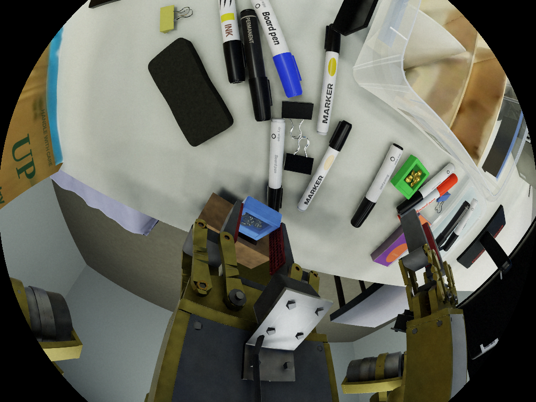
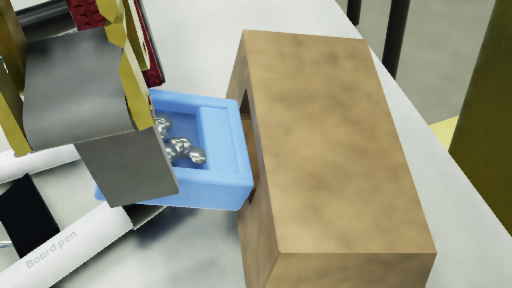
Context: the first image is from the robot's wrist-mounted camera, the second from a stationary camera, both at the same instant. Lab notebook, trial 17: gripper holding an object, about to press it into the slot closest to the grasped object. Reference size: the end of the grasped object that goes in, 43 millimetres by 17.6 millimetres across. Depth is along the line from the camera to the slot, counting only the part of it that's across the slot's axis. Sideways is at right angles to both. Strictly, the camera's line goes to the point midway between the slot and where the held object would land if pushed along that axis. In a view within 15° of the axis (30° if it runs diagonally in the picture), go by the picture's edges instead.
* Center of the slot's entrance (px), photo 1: (243, 231)
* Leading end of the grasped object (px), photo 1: (243, 227)
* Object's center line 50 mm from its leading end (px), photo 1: (262, 212)
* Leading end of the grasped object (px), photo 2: (239, 154)
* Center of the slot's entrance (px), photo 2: (247, 145)
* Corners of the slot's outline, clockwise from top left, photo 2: (246, 85), (260, 177), (249, 207), (236, 118)
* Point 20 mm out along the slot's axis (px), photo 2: (195, 143)
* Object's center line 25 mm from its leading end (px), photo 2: (175, 147)
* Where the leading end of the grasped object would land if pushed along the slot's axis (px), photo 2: (246, 154)
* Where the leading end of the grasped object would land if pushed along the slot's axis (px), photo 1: (242, 228)
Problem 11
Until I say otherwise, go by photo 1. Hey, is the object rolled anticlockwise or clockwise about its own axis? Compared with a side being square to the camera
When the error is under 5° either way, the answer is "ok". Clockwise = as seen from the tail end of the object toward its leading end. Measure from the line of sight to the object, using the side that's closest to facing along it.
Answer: Anticlockwise
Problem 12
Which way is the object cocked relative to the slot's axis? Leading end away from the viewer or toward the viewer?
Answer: Away
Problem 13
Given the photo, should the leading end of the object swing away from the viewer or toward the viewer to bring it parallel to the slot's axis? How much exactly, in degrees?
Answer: Toward, 8°
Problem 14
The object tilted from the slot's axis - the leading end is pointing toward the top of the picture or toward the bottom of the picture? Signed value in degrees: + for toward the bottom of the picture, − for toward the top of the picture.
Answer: -1
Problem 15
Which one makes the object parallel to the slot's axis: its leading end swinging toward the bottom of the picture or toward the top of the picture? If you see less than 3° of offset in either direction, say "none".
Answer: none
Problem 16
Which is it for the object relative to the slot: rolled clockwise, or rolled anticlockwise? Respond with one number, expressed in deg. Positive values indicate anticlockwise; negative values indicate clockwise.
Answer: 1
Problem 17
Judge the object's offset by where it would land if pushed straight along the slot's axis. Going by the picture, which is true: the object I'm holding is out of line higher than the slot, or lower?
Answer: higher
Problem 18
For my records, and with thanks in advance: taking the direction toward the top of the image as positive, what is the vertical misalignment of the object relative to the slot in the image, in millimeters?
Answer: +3 mm
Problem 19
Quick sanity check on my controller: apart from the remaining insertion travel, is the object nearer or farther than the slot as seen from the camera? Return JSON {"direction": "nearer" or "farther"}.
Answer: {"direction": "farther"}
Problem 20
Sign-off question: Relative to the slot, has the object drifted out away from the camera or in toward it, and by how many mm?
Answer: Out away from the camera, 3 mm
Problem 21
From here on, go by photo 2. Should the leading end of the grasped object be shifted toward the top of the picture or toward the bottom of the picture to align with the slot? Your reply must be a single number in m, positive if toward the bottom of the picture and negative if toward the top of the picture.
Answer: -0.004
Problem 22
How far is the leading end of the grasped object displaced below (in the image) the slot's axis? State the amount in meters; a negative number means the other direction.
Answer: 0.004
